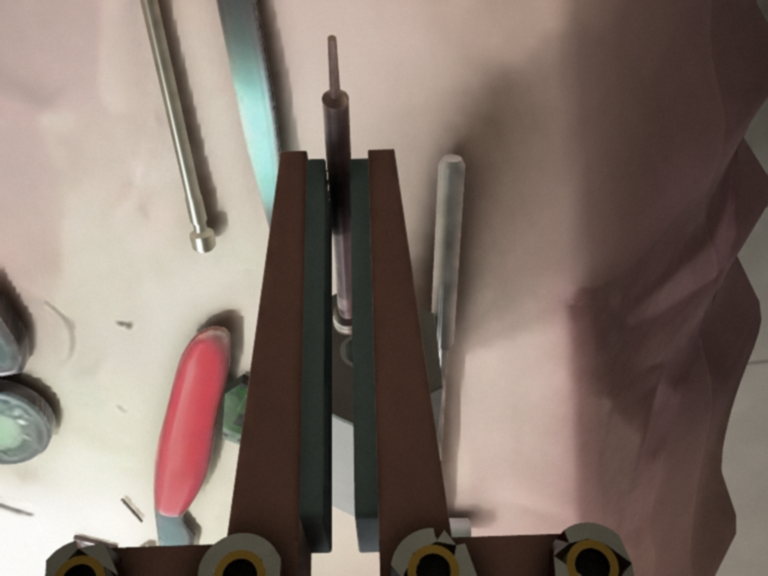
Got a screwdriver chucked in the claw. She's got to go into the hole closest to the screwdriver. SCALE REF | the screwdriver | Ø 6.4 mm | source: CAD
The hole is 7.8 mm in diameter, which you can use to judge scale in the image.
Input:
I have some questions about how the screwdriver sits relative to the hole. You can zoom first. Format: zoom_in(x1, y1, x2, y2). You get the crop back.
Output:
zoom_in(170, 170, 390, 390)
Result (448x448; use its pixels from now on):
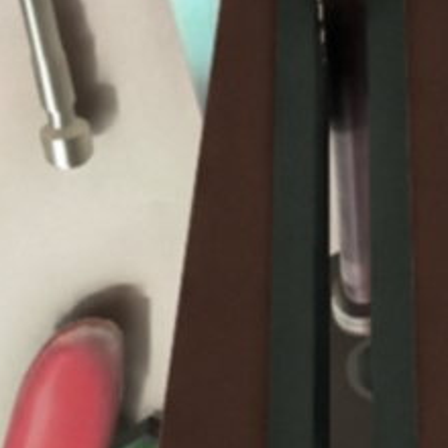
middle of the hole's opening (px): (388, 367)
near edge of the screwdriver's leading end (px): (363, 339)
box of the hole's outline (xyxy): [354, 340, 422, 395]
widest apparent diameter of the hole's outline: 69 px
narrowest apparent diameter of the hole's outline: 56 px
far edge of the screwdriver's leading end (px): (362, 287)
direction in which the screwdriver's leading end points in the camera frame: [-0.01, 0.50, 0.86]
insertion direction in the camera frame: [-0.01, 0.64, 0.77]
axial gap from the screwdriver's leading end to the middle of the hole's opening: 10.5 mm
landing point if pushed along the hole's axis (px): (365, 369)
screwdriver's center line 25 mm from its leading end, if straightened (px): (355, 159)
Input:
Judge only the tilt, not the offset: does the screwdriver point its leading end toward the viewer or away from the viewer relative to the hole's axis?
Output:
away
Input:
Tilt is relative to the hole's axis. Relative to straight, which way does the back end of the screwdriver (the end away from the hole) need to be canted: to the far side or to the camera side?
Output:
Far side
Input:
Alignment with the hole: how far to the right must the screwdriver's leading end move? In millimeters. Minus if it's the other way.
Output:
+2.6
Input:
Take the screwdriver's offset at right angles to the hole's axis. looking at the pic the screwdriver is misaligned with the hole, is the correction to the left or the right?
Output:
to the right
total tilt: 9°
